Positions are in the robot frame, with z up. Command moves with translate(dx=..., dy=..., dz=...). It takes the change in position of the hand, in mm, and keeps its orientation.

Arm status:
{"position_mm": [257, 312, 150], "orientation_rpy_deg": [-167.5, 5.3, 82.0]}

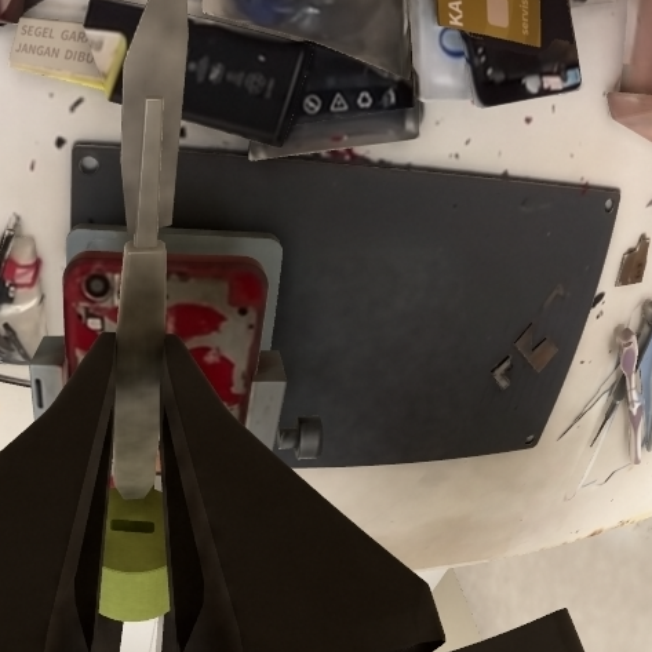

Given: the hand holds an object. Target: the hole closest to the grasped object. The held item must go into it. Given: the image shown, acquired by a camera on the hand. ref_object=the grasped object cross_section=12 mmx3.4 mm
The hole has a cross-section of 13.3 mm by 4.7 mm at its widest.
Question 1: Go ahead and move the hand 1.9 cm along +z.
translate(dx=0, dy=0, dz=19)
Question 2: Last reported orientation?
[-167.5, 5.3, 82.0]
